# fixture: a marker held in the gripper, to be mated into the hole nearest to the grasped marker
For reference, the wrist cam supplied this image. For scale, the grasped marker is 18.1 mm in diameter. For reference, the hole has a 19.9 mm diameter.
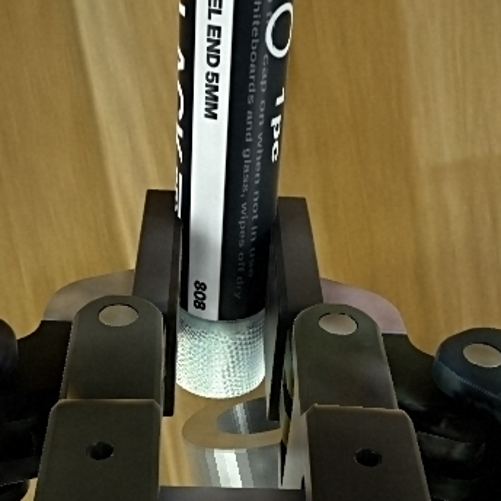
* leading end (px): [217, 369]
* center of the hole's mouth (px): [264, 413]
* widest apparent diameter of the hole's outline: 101 px
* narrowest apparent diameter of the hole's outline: 35 px
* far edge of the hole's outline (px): [259, 397]
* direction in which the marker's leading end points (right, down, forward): [-0.06, 0.85, 0.53]
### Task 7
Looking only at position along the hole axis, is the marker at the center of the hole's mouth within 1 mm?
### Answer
no
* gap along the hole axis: 11.6 mm
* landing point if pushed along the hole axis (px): [230, 425]
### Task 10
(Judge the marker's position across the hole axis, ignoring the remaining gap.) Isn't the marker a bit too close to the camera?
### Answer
Yes
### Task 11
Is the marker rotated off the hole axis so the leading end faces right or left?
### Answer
left
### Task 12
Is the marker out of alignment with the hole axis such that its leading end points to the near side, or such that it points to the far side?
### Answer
far side
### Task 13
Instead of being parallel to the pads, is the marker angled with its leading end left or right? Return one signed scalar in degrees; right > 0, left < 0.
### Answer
0.5
